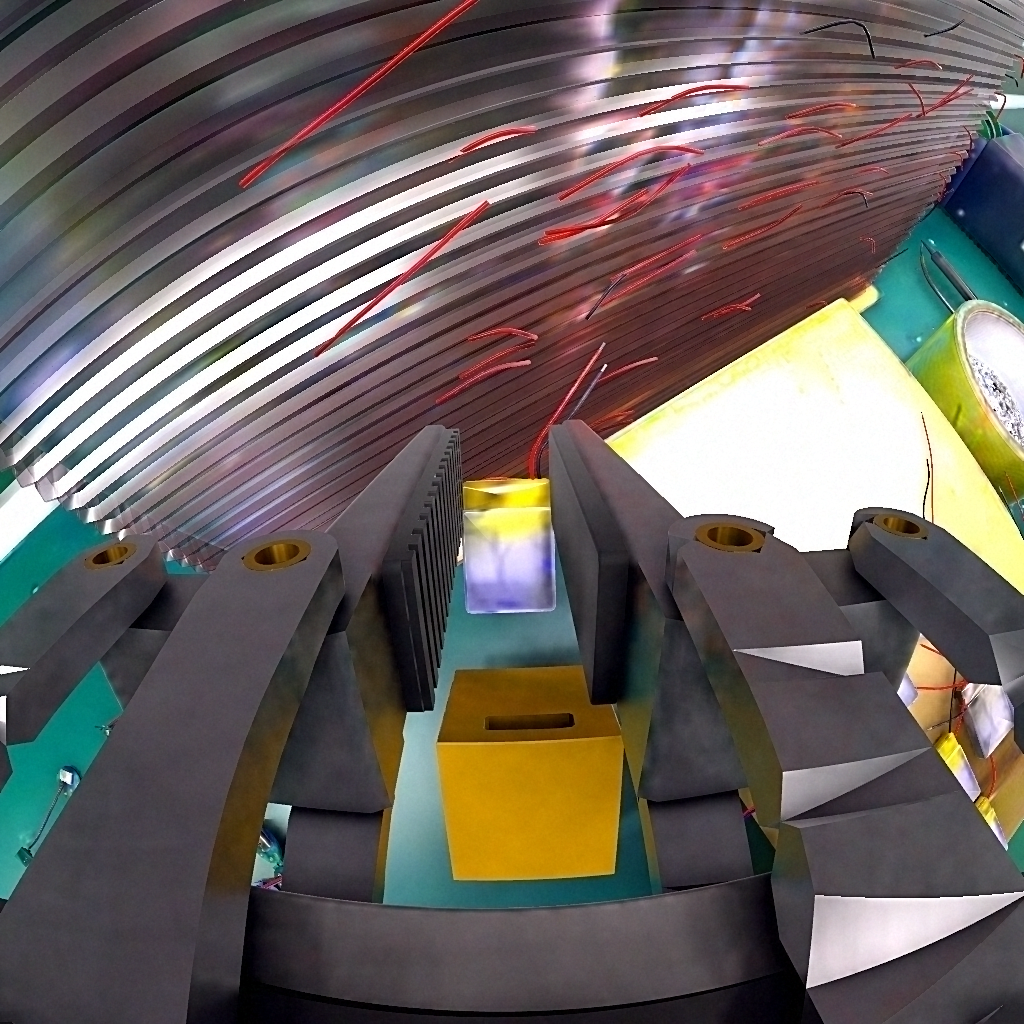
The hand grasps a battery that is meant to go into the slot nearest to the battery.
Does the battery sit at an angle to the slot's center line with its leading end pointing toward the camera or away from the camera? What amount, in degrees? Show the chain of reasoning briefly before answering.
If it were straight, the battery would be seen about 73° from end-on
It's seen about 73° from end-on
Its rear end leans 73 - 73 = 0°
Final answer: 0 degrees
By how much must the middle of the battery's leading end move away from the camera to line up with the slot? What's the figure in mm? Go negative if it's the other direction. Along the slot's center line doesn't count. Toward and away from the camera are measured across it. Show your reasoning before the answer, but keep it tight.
Leading end at (511, 610), slot at (529, 722)
Gap along the axis ≈ 28.1 mm
Pushed straight in, it lands at (515, 719)
Its miss has a component of 3.3 px away from the camera
Scale that way ≈ 2.01 px/mm
Offset = 3.3 / 2.01 = 1.6 mm
Final answer: -1.6
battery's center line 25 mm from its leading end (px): (506, 498)
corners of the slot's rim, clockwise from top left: (484, 716), (572, 712), (575, 727), (483, 730)
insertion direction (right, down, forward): [0.04, 0.99, 0.12]
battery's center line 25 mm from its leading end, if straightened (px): (506, 498)
